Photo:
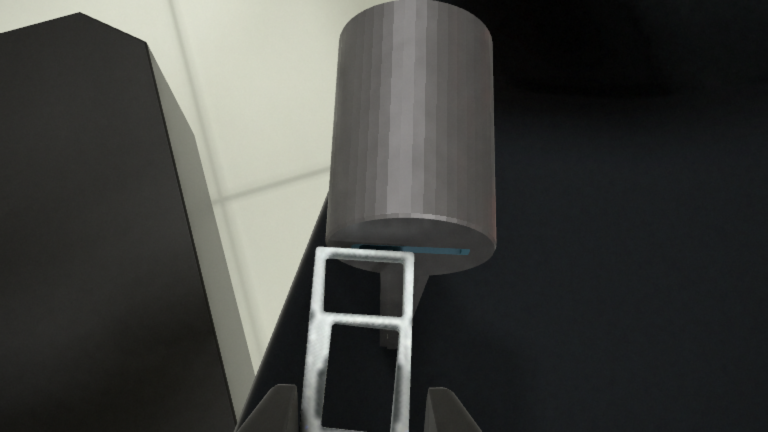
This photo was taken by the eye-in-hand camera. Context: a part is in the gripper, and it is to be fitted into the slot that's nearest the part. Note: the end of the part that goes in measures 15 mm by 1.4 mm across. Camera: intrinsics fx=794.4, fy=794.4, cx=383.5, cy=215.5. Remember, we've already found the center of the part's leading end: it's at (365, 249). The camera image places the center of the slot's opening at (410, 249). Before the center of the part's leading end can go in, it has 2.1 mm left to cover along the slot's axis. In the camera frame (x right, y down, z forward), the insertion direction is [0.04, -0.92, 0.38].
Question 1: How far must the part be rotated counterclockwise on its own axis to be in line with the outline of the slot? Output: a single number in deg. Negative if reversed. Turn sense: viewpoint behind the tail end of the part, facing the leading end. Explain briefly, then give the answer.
Across its leading end, its midline runs from (315, 245) to (413, 252)
Matched to the slot, that would run from (315, 247) to (414, 251)
So it's rolled about 5° clockwise
Answer: 5
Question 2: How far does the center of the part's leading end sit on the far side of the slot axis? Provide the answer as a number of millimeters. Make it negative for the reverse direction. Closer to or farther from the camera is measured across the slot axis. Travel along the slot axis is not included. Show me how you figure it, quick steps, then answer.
Leading end at (365, 249), slot at (410, 249)
Gap along the axis ≈ 2.1 mm
Pushed straight in, it lands at (365, 236)
Its miss has a component of 11.9 px towards the camera
Scale that way ≈ 2.3 px/mm
Offset = 11.9 / 2.3 = 5.2 mm
Answer: -5.2
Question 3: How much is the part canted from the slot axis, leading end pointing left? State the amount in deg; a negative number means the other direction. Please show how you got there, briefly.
Leading end at (365, 249)
20 mm back along its center line: (358, 385)
If it were straight, that would be at (358, 384)
The difference has a component of 0.1 px left
At about 7.18 px/mm, that's 0.1 / 7.18 = 0.0 mm
Its tail end leans asin(0.0 / 20) = 0° that way
Answer: 0
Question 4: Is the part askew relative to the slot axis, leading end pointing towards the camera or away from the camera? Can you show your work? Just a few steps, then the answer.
If it were straight, the part would be seen about 70° from end-on
It's seen about 72° from end-on
Its tail end leans 72 - 70 = 2° away from the camera, so its leading end points towards the camera
Answer: Towards
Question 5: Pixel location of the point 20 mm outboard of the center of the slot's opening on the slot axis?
(407, 378)
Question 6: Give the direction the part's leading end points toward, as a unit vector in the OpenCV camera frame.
[0.04, -0.93, 0.35]
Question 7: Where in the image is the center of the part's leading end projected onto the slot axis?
(410, 262)
